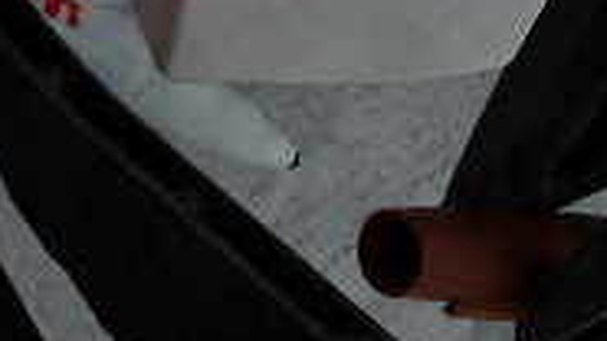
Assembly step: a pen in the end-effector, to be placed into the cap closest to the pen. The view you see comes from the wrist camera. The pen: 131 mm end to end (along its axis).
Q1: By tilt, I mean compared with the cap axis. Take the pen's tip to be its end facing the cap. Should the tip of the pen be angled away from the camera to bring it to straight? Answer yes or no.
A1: no

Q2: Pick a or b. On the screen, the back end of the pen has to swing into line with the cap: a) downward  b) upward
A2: a

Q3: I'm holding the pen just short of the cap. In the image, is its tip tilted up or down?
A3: Down

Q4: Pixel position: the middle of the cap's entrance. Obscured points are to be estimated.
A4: (388, 252)

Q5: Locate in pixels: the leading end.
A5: (296, 163)

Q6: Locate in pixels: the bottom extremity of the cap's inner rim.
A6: (389, 292)

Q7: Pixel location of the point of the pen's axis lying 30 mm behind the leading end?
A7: (116, 68)

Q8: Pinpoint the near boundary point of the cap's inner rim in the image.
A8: (419, 255)

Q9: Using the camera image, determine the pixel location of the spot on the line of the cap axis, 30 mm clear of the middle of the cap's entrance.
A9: (195, 246)

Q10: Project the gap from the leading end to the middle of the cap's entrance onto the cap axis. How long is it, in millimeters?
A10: 16 mm

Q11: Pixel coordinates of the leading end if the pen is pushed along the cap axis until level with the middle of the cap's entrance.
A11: (396, 170)

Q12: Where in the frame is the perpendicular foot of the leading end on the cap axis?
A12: (288, 249)

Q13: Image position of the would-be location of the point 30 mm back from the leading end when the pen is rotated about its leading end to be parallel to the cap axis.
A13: (84, 148)
